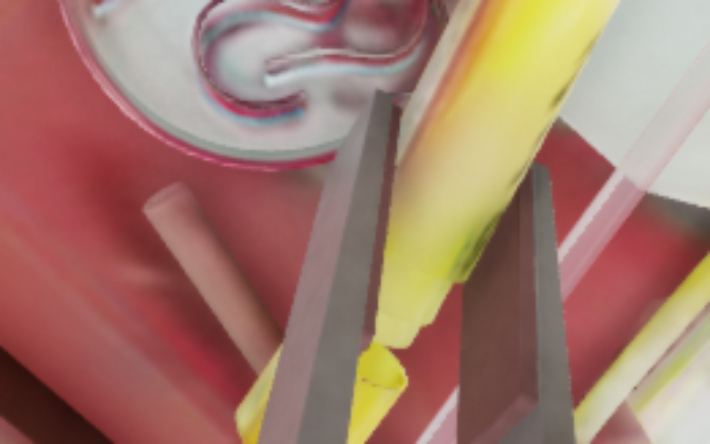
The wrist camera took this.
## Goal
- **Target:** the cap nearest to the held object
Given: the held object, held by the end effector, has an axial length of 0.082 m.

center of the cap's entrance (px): (354, 349)
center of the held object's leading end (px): (370, 322)
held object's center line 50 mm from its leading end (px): (495, 82)
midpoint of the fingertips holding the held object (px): (437, 169)
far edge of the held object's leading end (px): (379, 310)
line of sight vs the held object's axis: 70.4 degrees
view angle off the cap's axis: 68.6 degrees
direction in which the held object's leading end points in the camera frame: [-0.43, 0.86, 0.29]
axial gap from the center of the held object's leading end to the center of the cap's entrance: 6 mm
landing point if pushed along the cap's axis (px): (352, 348)
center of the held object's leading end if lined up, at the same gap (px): (373, 323)
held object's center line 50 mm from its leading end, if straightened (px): (527, 101)
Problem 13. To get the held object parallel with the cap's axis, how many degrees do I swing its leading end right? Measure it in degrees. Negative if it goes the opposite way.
-7.4
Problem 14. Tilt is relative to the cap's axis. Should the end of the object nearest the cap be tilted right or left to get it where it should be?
left
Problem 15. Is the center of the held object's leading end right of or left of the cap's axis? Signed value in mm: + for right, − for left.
-1
